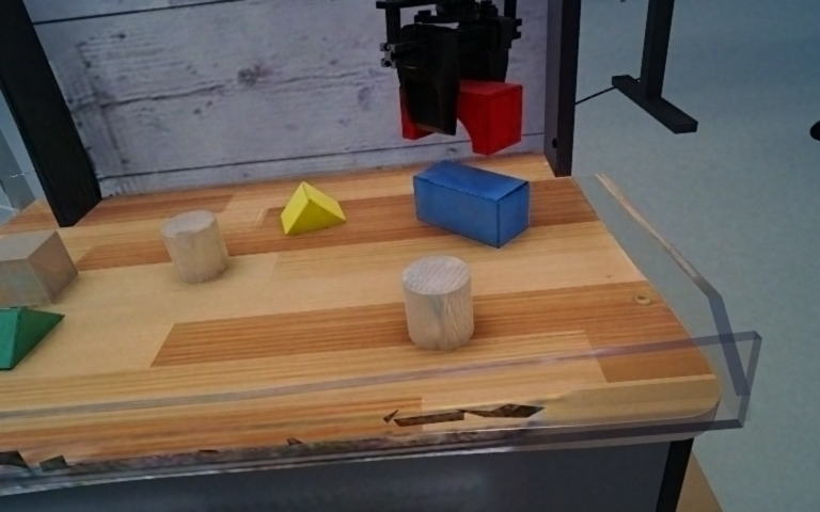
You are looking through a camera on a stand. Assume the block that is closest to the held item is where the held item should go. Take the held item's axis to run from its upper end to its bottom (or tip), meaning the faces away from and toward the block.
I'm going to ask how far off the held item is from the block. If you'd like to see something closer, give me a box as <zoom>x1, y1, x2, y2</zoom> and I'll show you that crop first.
<zoom>360, 20, 580, 240</zoom>
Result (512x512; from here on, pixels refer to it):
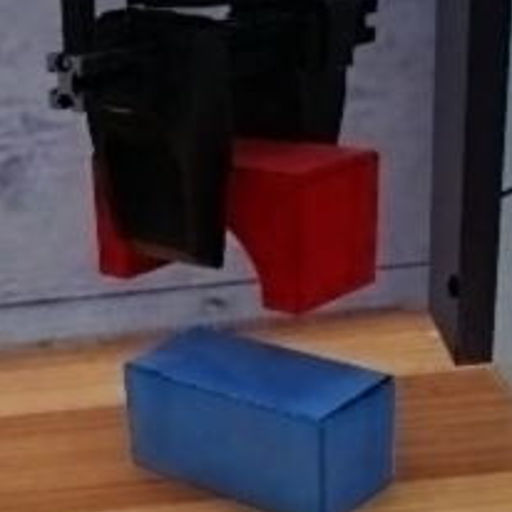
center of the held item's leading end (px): (233, 278)
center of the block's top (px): (254, 368)
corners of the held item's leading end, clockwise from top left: (98, 274), (178, 246), (378, 282), (299, 317)
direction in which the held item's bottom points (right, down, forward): [0.07, 0.88, 0.47]
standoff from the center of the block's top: 19.4 mm
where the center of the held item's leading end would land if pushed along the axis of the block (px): (237, 354)
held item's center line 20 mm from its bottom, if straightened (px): (228, 193)
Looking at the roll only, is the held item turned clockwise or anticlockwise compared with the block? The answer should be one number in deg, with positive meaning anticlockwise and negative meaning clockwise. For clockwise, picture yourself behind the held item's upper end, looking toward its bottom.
0
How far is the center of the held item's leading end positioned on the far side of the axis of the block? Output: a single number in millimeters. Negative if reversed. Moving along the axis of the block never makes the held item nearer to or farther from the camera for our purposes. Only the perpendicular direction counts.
8.5
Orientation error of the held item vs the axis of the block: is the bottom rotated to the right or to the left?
left
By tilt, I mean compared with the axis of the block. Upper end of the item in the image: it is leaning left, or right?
right
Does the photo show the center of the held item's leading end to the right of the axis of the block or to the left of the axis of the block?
left
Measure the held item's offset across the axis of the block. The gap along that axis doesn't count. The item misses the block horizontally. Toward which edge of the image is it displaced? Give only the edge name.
left
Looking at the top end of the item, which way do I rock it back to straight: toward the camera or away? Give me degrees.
Toward the camera, 4°
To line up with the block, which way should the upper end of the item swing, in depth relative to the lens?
Toward the lens
